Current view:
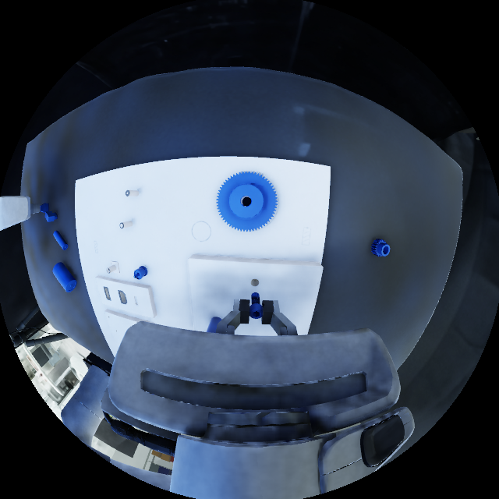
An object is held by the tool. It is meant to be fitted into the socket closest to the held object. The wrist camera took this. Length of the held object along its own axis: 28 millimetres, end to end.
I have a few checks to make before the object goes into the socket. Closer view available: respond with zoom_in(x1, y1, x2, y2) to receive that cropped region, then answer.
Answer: zoom_in(210, 230, 310, 330)
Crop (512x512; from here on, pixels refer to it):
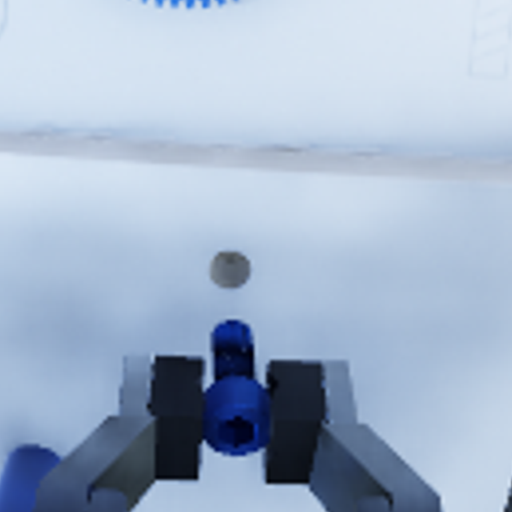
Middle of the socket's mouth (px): [230, 270]
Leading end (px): [231, 333]
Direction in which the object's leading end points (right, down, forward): [0.01, -0.40, 0.92]
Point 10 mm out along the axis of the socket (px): [229, 291]
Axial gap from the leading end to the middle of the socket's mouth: 14.9 mm
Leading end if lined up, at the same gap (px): [229, 302]
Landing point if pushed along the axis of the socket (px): [232, 300]
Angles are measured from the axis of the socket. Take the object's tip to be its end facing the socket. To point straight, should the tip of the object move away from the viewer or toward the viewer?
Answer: away
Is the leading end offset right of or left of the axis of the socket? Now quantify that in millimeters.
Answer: Right, 0.5 mm
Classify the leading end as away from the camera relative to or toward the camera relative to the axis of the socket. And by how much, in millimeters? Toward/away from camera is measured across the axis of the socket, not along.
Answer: Away, 7.2 mm
